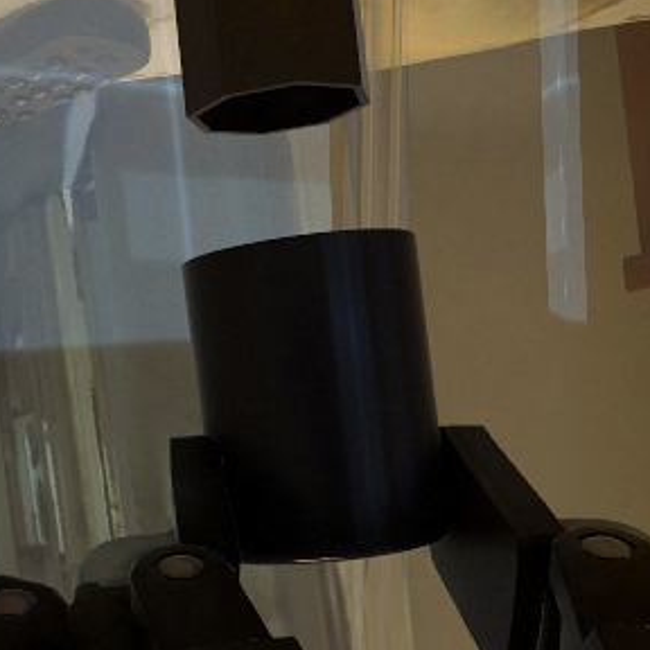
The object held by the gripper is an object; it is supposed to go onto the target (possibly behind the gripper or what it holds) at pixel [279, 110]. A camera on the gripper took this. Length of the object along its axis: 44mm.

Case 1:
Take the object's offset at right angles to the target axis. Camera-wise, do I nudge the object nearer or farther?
farther
